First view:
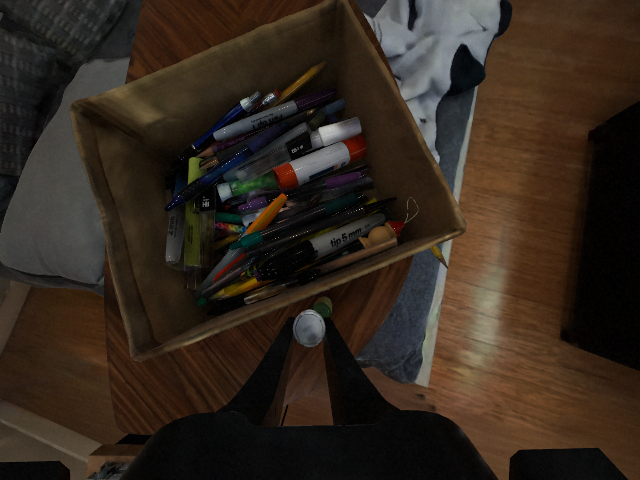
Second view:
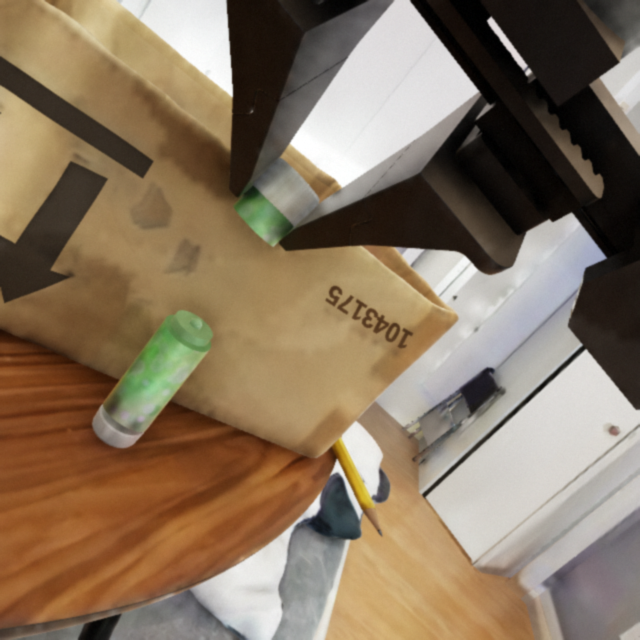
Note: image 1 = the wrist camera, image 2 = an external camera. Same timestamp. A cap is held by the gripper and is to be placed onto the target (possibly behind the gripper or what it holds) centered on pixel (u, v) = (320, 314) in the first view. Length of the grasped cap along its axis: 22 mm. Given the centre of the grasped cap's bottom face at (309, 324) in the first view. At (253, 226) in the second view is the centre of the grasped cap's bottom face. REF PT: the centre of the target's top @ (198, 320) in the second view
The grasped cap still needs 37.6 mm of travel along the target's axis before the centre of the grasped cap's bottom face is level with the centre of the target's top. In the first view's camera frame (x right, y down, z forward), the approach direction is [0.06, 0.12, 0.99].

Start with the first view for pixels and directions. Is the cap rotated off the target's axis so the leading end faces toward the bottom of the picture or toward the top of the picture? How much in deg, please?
down, 7°
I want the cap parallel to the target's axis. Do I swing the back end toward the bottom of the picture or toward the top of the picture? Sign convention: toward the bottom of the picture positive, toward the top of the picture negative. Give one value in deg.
7
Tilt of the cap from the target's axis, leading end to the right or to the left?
left
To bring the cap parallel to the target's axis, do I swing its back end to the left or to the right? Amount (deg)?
left, 7°
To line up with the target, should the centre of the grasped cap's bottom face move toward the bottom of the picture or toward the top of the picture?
down
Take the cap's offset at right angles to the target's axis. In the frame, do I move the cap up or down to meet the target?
down
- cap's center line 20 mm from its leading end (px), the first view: (309, 329)
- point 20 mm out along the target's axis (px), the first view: (318, 321)
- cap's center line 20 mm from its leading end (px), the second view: (297, 183)
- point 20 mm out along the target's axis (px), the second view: (232, 277)
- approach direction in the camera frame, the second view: [-0.64, 0.71, 0.29]
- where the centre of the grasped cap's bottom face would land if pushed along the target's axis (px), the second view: (188, 308)
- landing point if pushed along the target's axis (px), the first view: (314, 311)
